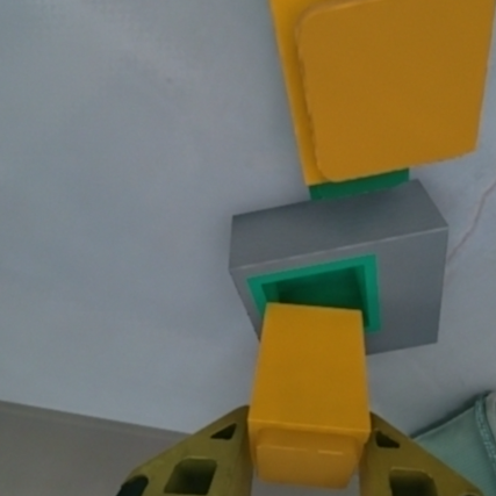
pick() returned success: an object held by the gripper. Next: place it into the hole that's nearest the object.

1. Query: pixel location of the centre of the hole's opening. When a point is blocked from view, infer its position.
[319, 306]

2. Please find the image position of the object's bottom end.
[310, 334]

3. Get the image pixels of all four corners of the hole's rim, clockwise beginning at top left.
[260, 284], [364, 264], [370, 326], [281, 342]

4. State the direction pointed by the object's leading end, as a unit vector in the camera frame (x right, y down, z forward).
[0.07, -0.62, 0.78]

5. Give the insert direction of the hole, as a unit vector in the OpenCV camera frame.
[-0.09, -0.62, 0.78]

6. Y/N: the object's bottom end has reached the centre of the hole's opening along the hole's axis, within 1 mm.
no

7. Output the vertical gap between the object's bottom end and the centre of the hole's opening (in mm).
6.8 mm

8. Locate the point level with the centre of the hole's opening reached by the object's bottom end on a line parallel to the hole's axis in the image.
[308, 318]

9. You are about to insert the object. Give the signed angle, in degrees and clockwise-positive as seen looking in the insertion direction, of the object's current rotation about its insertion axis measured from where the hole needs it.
+13°

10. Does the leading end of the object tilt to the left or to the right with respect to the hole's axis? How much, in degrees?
right, 9 degrees

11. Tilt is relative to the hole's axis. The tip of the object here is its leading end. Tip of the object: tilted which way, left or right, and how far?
9° to the right

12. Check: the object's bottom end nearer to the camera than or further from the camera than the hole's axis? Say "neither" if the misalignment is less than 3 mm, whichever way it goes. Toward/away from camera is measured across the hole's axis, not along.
further

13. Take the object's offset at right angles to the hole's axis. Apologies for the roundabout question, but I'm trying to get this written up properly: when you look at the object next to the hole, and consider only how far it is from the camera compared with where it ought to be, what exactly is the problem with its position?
It's too far from the camera

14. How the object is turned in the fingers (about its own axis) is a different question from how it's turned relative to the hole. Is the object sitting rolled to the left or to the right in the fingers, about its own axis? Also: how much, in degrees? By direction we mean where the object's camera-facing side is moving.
right, 5 degrees

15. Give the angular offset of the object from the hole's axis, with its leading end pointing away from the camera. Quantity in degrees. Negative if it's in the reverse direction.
+1

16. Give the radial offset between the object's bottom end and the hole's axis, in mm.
7.7 mm
